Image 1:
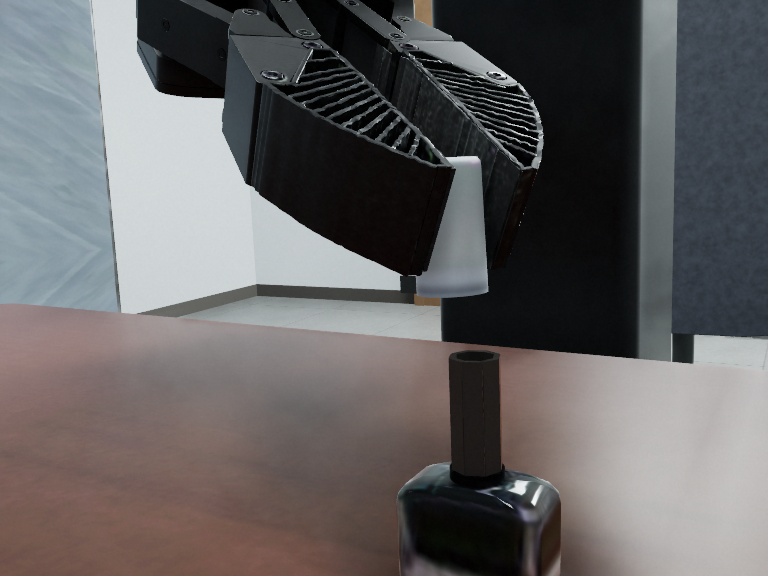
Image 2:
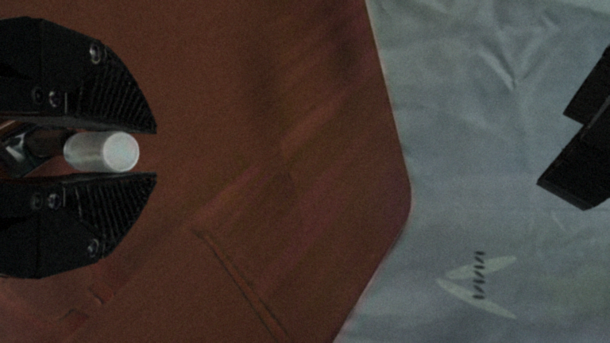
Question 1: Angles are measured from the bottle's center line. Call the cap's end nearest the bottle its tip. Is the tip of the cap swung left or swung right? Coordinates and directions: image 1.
It's swung right.

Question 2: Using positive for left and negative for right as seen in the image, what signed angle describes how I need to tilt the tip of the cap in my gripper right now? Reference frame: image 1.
2°

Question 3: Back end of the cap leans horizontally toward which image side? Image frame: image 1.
Left

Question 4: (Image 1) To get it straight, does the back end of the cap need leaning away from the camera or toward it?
Toward the camera

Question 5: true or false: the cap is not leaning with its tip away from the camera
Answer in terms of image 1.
true

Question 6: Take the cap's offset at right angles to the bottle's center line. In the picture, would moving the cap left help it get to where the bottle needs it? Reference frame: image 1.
No
